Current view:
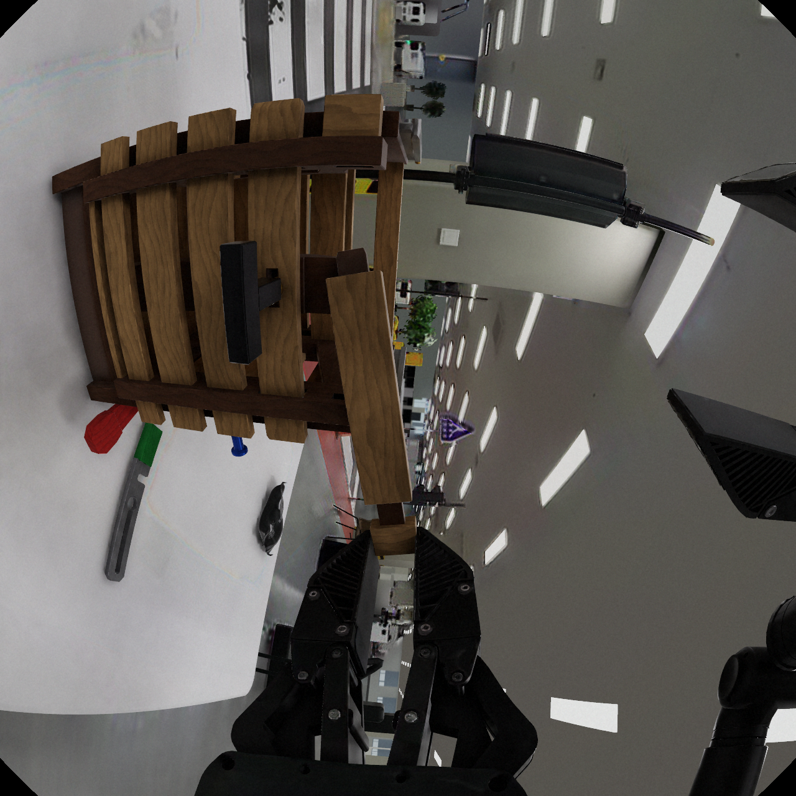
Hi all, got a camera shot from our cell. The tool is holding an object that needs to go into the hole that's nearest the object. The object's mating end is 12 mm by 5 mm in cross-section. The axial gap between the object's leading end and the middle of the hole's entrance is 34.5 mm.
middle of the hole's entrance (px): (353, 166)
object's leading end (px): (351, 250)
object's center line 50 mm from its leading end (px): (368, 370)
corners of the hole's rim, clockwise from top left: (333, 165), (370, 166), (372, 167), (337, 167)
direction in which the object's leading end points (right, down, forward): [-0.13, -0.95, -0.27]
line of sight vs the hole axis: 84 deg
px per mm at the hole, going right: 2.5
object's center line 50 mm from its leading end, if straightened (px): (348, 362)
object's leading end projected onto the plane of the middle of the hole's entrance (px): (354, 165)
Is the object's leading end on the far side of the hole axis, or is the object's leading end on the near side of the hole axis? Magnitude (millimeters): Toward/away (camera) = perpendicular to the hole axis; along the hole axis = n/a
Hard to tell from this view: probably between 8 mm to the near side and 9 mm to the far side. I'd look again from closer, or from another side.
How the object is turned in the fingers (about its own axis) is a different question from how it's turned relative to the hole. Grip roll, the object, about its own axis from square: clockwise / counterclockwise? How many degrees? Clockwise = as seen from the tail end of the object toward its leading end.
0 deg
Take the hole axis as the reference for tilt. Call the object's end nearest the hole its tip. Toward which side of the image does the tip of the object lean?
Left
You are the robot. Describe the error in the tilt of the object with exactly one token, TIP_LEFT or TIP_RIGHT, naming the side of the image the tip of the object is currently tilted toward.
TIP_LEFT
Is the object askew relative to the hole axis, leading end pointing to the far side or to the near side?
far side
